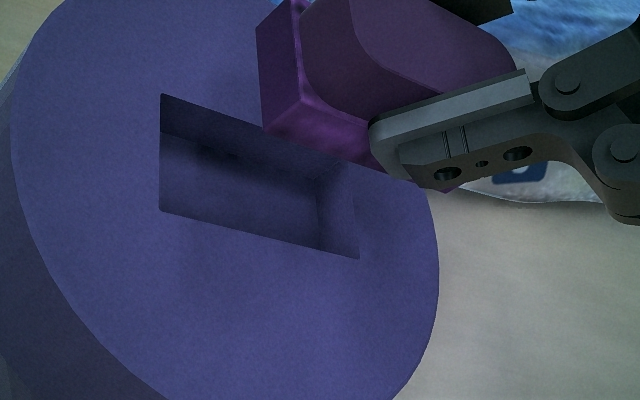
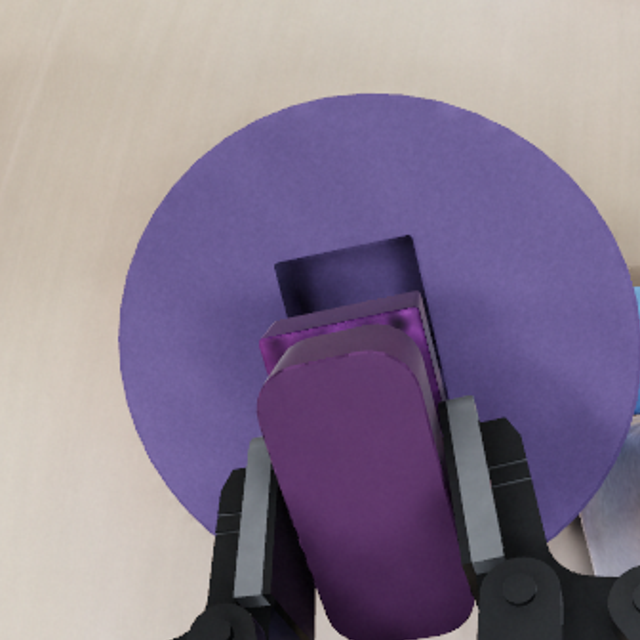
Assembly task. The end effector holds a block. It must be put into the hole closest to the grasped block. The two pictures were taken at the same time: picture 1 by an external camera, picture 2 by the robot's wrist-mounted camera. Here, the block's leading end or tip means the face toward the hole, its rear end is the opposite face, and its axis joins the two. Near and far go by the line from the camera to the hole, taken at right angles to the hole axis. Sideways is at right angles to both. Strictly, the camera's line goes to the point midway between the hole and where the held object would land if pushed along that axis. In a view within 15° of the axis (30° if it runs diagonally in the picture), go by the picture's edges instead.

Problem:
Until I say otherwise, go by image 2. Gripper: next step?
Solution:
Shift the block 6 mm left and 3 mm closer to the camera. Then push it straight in.
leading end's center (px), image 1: (355, 115)
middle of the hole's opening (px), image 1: (265, 180)
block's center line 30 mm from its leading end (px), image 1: (438, 53)
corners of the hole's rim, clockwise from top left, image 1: (159, 90), (347, 156), (360, 260), (158, 210)
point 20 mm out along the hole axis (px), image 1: (308, 148)
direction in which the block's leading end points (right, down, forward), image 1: [-0.63, 0.41, 0.66]
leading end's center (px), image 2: (382, 441)
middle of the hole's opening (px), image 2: (372, 374)
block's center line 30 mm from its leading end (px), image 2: (371, 510)
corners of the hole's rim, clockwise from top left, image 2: (273, 263), (412, 232), (466, 475), (337, 497)
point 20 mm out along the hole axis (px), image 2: (365, 401)
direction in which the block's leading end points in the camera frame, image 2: [0.03, -0.21, 0.98]
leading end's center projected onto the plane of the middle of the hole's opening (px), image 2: (391, 388)
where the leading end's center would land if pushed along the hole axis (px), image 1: (278, 171)
